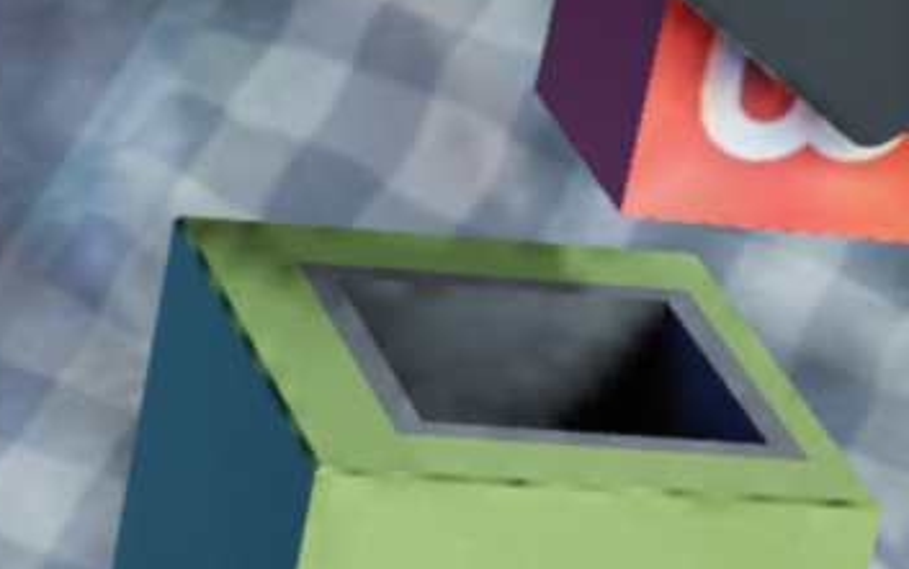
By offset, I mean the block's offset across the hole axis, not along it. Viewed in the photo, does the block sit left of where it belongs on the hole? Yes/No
No
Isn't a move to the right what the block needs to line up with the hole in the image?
No
